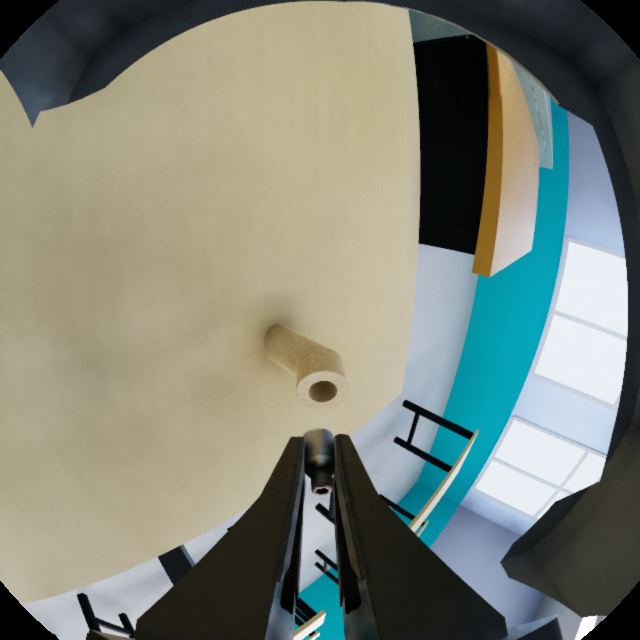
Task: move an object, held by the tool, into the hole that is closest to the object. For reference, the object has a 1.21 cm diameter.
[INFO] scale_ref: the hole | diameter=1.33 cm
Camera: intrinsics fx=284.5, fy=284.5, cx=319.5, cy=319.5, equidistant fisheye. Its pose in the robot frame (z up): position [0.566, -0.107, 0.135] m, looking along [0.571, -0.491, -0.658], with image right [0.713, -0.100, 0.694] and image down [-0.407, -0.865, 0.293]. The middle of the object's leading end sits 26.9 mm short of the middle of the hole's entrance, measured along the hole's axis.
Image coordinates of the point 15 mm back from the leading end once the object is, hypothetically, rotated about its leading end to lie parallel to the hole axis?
(320, 470)
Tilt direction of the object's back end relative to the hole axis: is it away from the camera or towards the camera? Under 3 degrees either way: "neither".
neither
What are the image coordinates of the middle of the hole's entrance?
(322, 391)
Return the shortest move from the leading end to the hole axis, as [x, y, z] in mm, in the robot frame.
[2.9, -2.1, 2.4]
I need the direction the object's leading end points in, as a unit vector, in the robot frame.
[0.65, -0.02, -0.76]
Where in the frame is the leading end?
(317, 437)
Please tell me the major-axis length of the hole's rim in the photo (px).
29
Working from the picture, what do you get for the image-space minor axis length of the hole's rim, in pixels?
21
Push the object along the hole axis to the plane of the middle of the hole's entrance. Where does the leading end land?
(314, 389)
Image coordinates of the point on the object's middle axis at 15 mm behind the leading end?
(320, 470)
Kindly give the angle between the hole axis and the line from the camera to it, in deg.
43.5
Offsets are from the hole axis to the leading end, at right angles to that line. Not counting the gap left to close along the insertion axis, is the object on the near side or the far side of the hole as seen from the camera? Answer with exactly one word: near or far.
near
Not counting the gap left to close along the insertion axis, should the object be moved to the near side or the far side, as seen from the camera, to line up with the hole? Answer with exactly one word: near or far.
far
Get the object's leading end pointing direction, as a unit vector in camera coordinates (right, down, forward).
[-0.07, -0.47, 0.88]
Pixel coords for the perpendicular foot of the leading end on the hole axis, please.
(328, 439)
